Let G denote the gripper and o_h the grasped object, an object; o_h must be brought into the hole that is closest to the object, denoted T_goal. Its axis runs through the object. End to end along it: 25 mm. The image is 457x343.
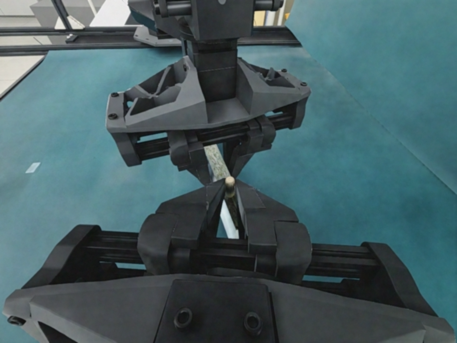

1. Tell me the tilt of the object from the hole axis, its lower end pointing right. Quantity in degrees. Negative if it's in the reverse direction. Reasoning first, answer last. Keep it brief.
Lower end at (229, 194)
20 mm back along its center line: (230, 182)
If it were straight, that would be at (230, 182)
The difference has a component of 0.5 px left
At about 1.17 px/mm, that's 0.5 / 1.17 = 0.4 mm
Its tail end leans asin(0.4 / 20) = 1° that way, so its lower end points right
=> +1

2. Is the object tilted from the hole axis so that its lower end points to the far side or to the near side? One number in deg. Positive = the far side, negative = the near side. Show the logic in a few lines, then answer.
If it were straight, the object would be seen about 32° from end-on
It's seen about 32° from end-on
Its tail end leans 32 - 32 = 0°
=> 0

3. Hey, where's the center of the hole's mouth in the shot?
(230, 193)

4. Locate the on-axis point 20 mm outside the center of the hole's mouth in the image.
(231, 181)

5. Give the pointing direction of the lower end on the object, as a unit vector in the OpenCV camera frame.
[-0.01, 0.63, 0.78]

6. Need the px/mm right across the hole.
1.0

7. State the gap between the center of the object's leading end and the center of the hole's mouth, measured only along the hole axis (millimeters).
2.1

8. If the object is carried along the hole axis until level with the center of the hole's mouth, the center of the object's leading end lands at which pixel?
(229, 196)
